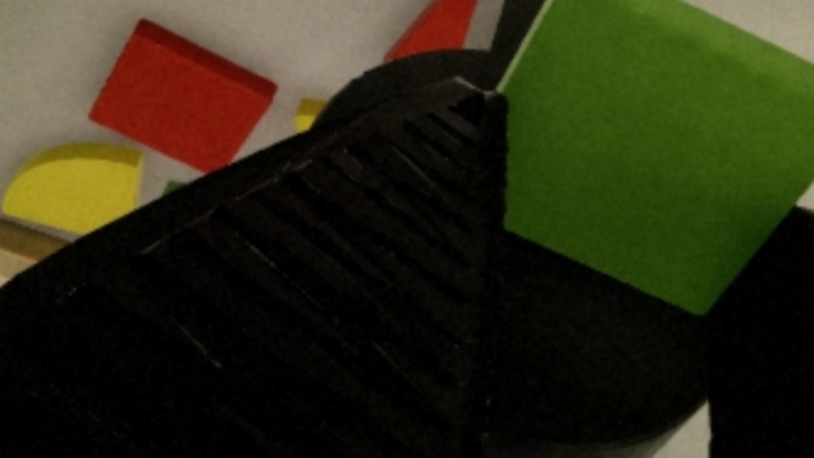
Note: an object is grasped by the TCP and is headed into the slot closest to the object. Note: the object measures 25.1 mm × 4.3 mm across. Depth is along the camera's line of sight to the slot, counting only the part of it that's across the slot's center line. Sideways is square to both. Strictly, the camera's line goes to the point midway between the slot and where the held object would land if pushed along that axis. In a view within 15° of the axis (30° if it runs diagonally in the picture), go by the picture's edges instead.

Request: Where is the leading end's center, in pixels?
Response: (576, 244)

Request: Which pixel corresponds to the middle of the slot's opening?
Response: (532, 225)

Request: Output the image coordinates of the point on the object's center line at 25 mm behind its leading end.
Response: (718, 36)

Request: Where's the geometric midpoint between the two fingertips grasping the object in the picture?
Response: (616, 170)

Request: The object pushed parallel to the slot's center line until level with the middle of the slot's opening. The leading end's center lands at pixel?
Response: (546, 286)

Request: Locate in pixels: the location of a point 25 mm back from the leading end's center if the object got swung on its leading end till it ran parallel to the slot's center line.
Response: (713, 53)

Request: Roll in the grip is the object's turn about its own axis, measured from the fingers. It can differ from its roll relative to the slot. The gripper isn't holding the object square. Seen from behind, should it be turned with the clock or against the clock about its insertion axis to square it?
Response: It should be turned against the clock.

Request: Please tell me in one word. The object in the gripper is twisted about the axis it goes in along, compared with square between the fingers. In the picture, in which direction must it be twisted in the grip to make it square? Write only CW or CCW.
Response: CCW

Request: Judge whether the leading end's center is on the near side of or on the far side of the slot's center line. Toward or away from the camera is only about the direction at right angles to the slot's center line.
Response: near side

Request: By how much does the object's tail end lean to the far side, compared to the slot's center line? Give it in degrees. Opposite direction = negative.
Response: 6

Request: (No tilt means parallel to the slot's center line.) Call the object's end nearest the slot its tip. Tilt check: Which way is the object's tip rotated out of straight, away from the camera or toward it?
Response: The tip is rotated 6° toward the camera.

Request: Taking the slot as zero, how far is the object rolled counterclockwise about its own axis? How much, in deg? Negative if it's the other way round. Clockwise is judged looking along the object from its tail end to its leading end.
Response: -5

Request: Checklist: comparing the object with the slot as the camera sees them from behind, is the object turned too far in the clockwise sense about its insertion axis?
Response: Yes
